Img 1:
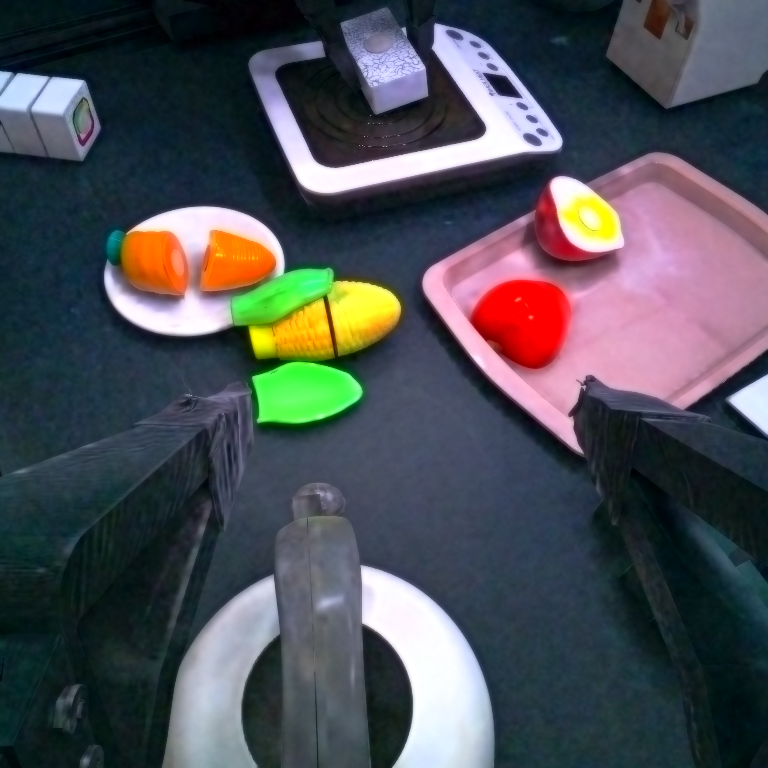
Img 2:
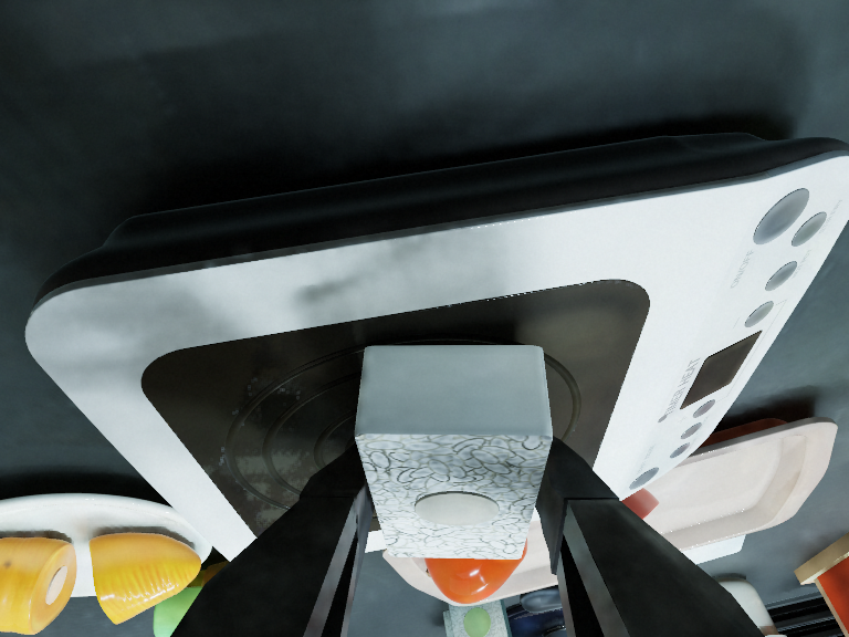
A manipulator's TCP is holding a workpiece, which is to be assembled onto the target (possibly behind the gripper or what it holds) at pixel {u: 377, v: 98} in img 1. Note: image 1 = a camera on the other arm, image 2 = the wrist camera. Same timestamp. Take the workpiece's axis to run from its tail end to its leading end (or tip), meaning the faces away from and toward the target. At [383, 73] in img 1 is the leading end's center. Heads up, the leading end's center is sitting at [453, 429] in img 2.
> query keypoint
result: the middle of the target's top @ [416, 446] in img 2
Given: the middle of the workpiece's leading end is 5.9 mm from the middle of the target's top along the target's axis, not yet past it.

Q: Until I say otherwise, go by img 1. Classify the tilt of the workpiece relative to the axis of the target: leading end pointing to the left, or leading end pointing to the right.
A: right

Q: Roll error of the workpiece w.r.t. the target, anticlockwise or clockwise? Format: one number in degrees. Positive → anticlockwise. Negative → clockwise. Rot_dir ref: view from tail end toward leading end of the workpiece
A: -1

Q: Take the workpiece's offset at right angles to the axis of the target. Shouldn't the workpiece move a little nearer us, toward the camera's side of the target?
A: Yes

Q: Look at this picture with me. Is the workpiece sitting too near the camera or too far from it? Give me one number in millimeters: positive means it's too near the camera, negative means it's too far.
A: -19 mm

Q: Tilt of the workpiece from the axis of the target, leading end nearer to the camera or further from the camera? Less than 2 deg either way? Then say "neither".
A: further

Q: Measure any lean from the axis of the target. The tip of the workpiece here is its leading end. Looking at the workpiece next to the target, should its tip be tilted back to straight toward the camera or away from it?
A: Its tip should be tilted back toward the camera.

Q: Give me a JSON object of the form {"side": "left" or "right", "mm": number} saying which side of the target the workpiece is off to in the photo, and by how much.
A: {"side": "right", "mm": 3}
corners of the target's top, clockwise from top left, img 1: [239, 52], [434, 21], [529, 150], [304, 198]
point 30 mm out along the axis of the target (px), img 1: [379, 54]
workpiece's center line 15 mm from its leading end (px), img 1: [380, 53]
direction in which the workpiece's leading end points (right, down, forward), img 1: [0.13, 0.49, 0.86]
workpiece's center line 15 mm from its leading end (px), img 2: [453, 486]
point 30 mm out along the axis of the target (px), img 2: [434, 555]
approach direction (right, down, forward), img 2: [-0.16, -0.75, 0.64]
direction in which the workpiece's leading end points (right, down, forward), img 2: [0.03, -0.77, 0.63]
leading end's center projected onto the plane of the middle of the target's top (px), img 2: [449, 409]
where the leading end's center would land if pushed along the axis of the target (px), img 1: [383, 81]

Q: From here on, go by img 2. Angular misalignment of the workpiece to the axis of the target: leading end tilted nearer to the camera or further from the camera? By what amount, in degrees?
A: 0 deg
